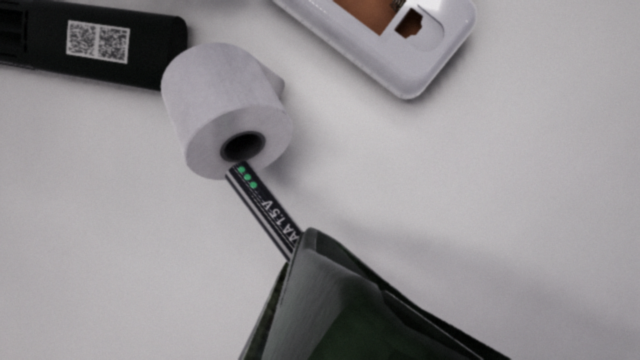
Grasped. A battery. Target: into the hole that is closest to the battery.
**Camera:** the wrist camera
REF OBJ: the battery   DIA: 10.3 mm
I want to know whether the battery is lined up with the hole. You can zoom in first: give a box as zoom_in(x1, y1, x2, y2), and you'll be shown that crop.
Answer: zoom_in(120, 90, 300, 270)
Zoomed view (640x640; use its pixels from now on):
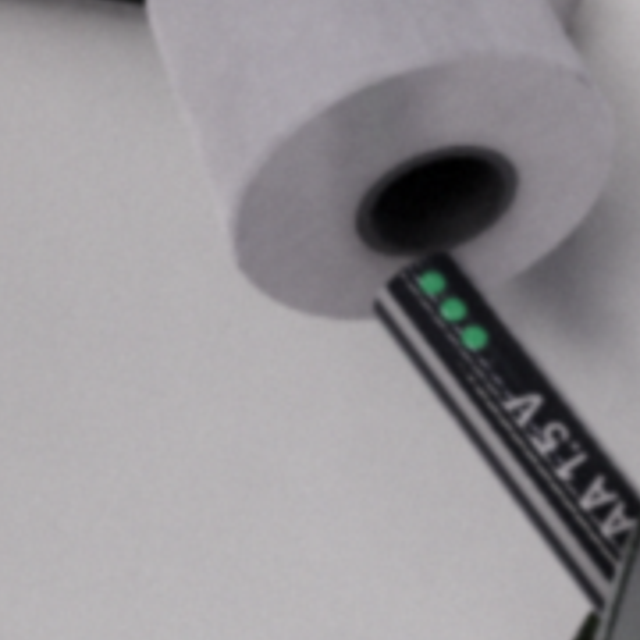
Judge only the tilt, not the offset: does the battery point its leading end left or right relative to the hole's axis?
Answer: left
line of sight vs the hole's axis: 54 deg
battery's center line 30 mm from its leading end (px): x=591, y=514
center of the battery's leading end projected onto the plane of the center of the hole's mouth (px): x=395, y=238
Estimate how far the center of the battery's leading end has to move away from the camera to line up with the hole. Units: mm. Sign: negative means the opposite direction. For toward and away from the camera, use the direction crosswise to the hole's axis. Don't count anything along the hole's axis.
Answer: -2.7
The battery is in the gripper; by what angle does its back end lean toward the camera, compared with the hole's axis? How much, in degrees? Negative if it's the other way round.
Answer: -9
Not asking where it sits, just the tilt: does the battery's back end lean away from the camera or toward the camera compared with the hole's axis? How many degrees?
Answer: away, 9 deg
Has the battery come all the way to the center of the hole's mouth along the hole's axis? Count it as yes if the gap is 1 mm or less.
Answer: no
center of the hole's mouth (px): x=439, y=204
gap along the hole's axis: 5.8 mm
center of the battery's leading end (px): x=414, y=282
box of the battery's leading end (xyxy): [369, 247, 457, 315]
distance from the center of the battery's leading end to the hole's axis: 6.1 mm
